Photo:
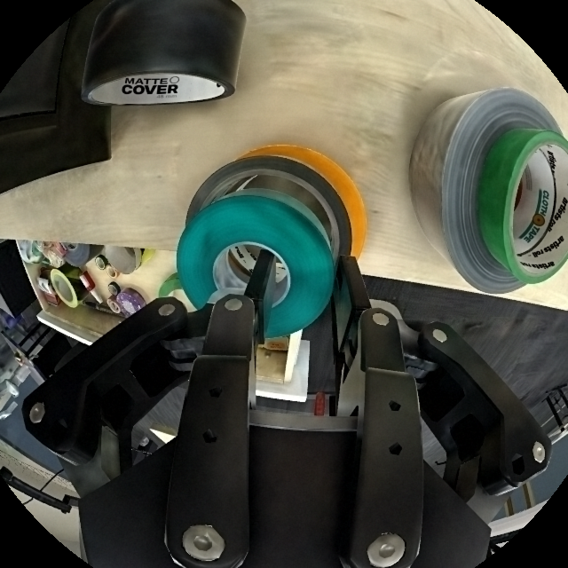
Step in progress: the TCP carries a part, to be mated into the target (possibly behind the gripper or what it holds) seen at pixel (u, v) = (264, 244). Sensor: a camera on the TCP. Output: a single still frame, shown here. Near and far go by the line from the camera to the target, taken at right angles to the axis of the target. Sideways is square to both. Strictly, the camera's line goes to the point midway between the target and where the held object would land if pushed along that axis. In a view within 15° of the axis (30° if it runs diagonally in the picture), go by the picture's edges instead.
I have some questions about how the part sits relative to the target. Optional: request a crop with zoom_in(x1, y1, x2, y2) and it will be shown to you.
zoom_in(100, 90, 380, 370)
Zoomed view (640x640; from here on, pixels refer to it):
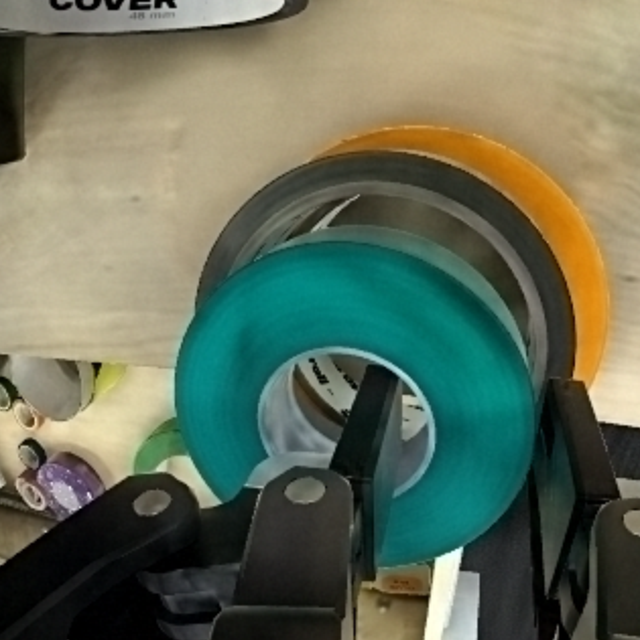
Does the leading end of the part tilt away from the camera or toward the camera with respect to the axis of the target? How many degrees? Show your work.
If it were straight, the part would be seen about 29° from end-on
It's seen about 28° from end-on
Its rear end leans 29 - 28 = 1° toward the camera, so its leading end points away from the camera
Answer: away, 1°
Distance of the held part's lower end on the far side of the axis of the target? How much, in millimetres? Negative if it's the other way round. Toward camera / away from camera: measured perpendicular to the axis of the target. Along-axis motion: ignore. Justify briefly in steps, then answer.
Leading end at (363, 388), target at (375, 354)
Gap along the axis ≈ 10.8 mm
Pushed straight in, it lands at (372, 368)
Its miss has a component of 14.2 px away from the camera
Scale that way ≈ 3.78 px/mm
Offset = 14.2 / 3.78 = 3.8 mm
Answer: 3.8
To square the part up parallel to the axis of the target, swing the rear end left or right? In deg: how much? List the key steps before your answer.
Leading end at (363, 388)
10 mm back along its center line: (354, 408)
If it were straight, that would be at (352, 408)
The difference has a component of 1.0 px right
At about 4.84 px/mm, that's 1.0 / 4.84 = 0.2 mm
Its rear end leans asin(0.2 / 10) = 1° that way, so its leading end points left
Answer: left, 1°
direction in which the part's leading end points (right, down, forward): [0.09, -0.52, 0.85]
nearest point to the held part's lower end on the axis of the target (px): (366, 372)
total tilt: 1°
